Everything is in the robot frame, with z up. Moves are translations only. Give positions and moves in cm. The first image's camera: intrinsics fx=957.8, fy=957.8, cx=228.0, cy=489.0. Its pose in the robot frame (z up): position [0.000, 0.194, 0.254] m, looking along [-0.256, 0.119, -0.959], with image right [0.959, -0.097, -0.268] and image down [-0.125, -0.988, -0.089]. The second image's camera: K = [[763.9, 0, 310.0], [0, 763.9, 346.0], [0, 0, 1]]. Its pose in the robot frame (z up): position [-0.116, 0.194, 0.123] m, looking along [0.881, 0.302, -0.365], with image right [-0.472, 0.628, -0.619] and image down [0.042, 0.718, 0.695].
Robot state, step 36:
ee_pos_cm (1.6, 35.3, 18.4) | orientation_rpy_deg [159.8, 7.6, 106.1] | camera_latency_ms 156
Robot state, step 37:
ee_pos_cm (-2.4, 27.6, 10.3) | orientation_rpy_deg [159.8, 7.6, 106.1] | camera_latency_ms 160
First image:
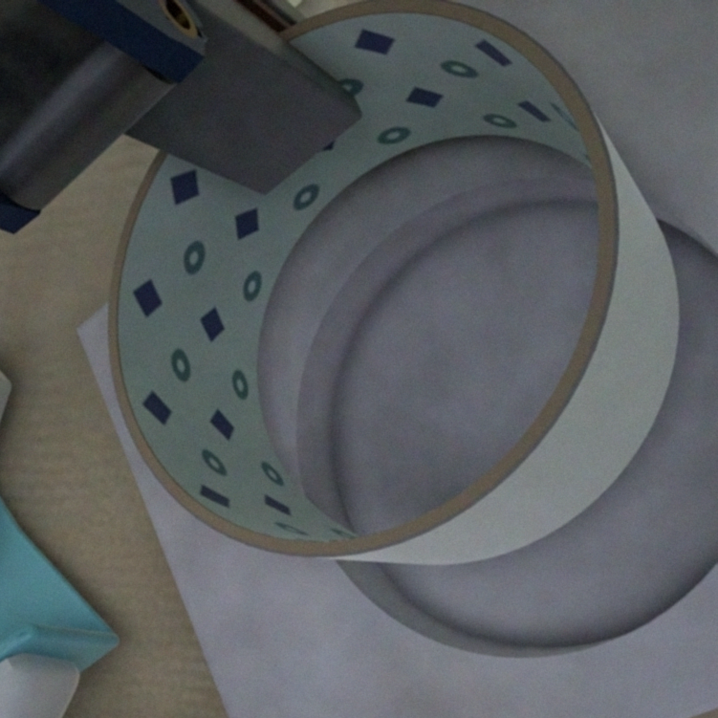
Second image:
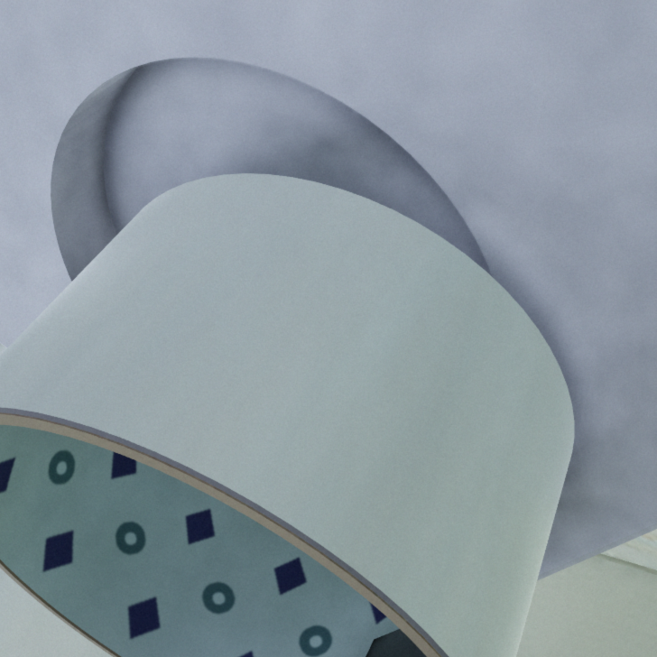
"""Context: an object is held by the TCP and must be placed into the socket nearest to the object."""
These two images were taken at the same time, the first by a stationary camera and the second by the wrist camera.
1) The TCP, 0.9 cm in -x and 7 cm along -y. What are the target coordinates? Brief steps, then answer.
Now at (-2.4, 27.6, 10.3)
Move by (-0.9, -7.0, 0.0)
x: -2.4 - 0.9 = -3.3
y: 27.6 - 7.0 = 20.6
z: 10.3 + 0.0 = 10.3
Final answer: (-3.3, 20.6, 10.3)
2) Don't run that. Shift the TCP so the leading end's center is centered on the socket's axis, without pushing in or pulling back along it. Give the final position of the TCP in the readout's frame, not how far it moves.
(-1.7, 26.1, 10.5)
